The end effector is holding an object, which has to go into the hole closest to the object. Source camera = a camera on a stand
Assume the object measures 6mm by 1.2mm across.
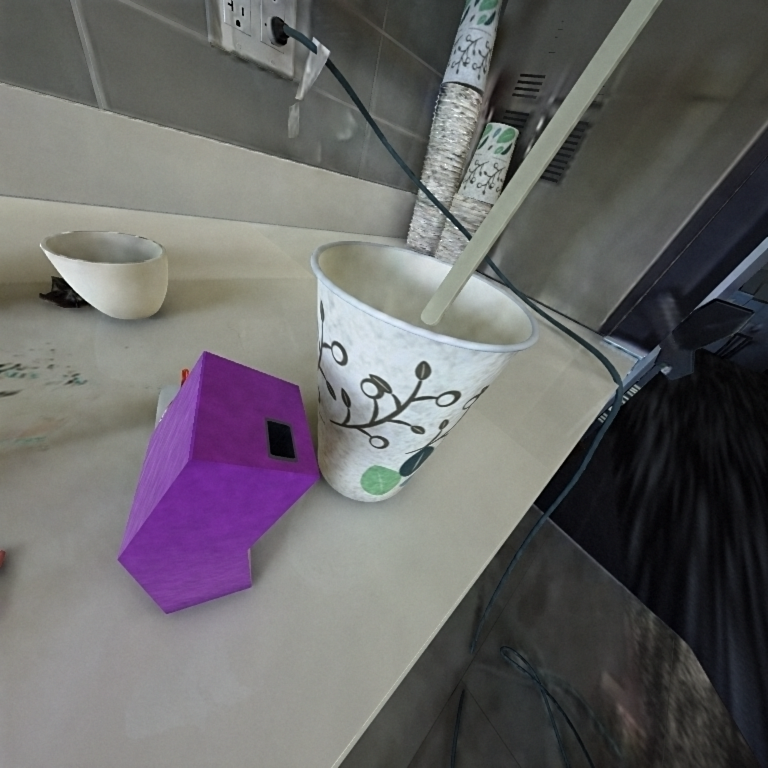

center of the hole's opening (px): (280, 439)
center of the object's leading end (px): (426, 323)
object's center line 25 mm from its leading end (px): (490, 228)
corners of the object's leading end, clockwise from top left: (417, 318), (431, 326), (434, 329), (420, 320)
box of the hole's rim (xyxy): [267, 420, 295, 458]
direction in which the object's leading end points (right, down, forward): [-0.55, 0.81, 0.21]
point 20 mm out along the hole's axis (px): (323, 389)
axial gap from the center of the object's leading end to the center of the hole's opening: 48.9 mm
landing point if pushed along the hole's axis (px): (311, 447)
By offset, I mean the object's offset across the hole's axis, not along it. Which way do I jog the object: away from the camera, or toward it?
toward
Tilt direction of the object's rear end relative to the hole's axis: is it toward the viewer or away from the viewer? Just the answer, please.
away
